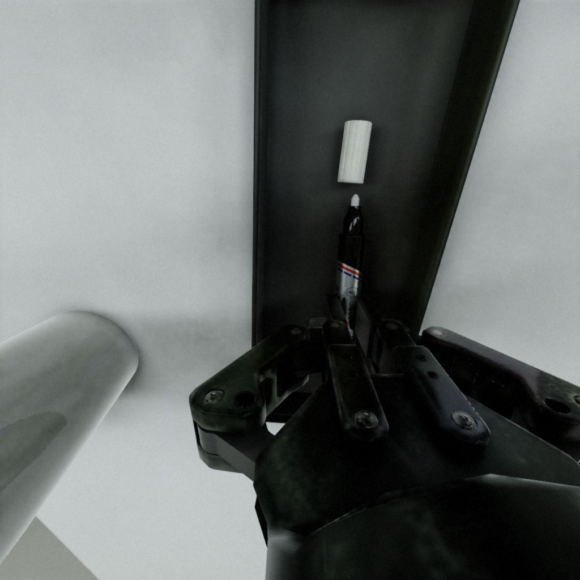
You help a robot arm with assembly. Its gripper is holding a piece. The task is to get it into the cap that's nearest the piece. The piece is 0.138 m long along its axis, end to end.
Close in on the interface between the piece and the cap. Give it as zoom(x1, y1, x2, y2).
zoom(290, 170, 390, 270)
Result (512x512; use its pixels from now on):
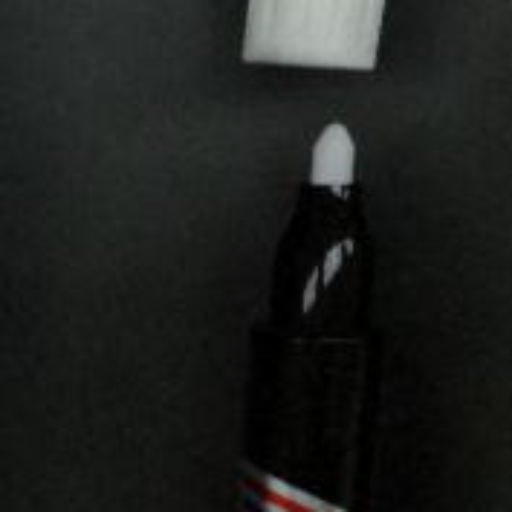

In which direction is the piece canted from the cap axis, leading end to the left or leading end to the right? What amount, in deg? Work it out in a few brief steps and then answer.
Leading end at (336, 122)
30 mm back along its center line: (312, 406)
If it were straight, that would be at (294, 403)
The difference has a component of 18.2 px to the right
At about 9.05 px/mm, that's 18.2 / 9.05 = 2.0 mm
Its rear end leans asin(2.0 / 30) = 4° that way, so its leading end points to the left
Answer: Left, 4 degrees
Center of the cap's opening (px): (307, 65)
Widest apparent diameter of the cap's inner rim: 113 px
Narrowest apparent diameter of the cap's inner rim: 3 px
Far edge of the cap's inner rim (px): (307, 64)
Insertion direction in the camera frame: [0.06, -0.92, -0.40]
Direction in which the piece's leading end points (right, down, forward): [0.00, -0.93, -0.36]
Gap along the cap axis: 5.2 mm
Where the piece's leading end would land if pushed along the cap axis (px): (344, 68)
